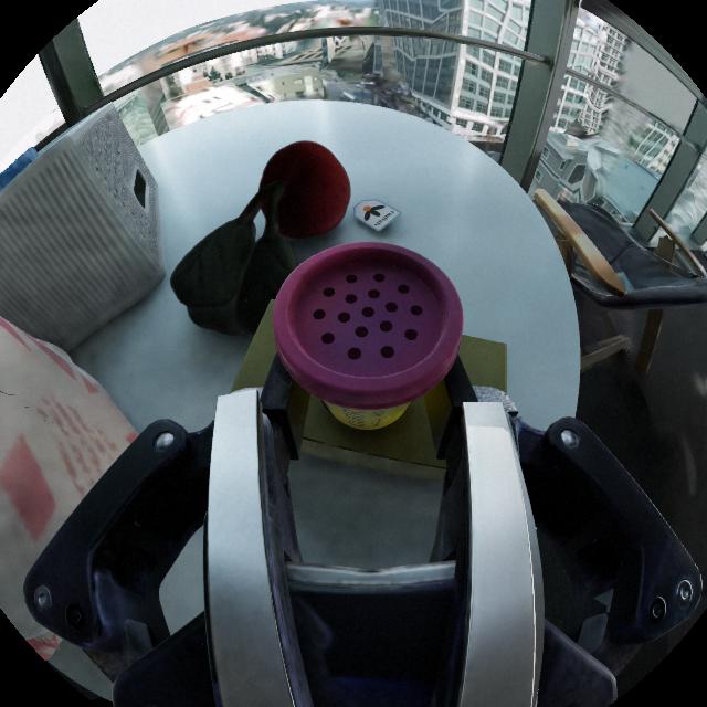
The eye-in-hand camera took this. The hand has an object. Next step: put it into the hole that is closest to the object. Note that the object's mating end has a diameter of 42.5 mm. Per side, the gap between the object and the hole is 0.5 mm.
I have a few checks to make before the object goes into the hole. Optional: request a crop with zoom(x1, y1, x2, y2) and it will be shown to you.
zoom(280, 300, 500, 520)
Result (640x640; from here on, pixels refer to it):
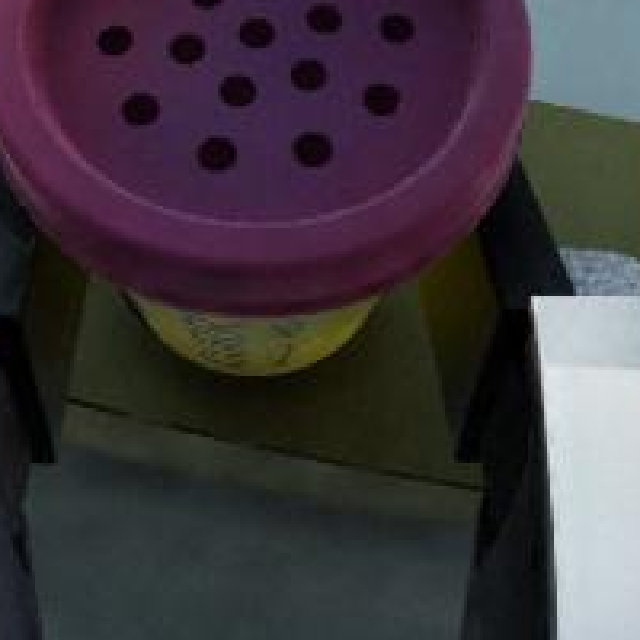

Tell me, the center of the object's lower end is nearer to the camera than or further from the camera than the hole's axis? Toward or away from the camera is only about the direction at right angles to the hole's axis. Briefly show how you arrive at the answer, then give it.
Bottom at (255, 251), hole at (252, 221)
Gap along the axis ≈ 0.5 mm
Pushed straight in, it lands at (255, 253)
Its miss has a component of 31.2 px nearer to the camera
Scale that way ≈ 6.41 px/mm
Offset = 31.2 / 6.41 = 4.9 mm
Final answer: nearer

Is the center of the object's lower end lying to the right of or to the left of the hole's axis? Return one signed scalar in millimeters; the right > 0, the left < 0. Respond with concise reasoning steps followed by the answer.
Bottom at (255, 251), hole at (252, 221)
Gap along the axis ≈ 0.5 mm
Pushed straight in, it lands at (255, 253)
Its miss has a component of 2.6 px to the right
Scale that way ≈ 6.94 px/mm
Offset = 2.6 / 6.94 = 0.4 mm
Final answer: 0.4
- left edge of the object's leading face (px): (126, 249)
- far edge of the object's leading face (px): (256, 139)
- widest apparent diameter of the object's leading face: 257 px
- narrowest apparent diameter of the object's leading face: 237 px
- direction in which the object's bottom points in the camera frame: [0.04, 0.49, 0.87]
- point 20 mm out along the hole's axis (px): (253, 156)
